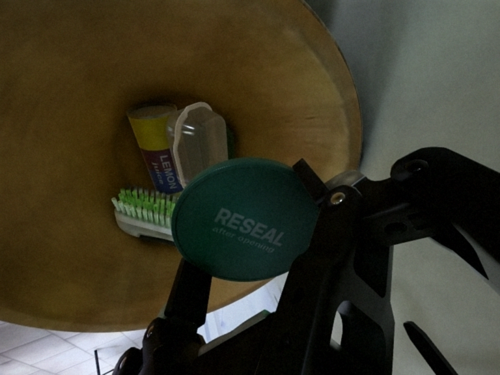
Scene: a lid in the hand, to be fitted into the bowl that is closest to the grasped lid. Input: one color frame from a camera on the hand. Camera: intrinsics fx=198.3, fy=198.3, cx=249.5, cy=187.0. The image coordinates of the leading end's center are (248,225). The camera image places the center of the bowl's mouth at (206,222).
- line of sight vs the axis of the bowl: 46 degrees
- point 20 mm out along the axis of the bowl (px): (212,240)
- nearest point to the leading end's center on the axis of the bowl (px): (221,266)
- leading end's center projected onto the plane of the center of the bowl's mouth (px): (227,186)
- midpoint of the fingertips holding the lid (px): (245,210)
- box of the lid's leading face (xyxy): [174, 156, 320, 273]
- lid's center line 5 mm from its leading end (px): (249,231)

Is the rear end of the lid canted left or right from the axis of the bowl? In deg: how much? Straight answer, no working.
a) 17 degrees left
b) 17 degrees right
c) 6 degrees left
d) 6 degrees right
a
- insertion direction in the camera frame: [-0.38, -0.56, 0.74]

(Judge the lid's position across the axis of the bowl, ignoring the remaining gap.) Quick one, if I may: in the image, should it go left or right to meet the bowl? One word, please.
left

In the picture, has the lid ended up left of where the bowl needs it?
No

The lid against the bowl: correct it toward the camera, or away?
away

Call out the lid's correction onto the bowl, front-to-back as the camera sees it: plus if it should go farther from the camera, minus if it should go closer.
+27 mm

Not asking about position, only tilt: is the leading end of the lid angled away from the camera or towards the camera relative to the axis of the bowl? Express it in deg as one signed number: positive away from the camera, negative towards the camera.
12

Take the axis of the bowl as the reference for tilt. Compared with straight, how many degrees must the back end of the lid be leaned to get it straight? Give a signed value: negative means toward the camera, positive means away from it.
+12°
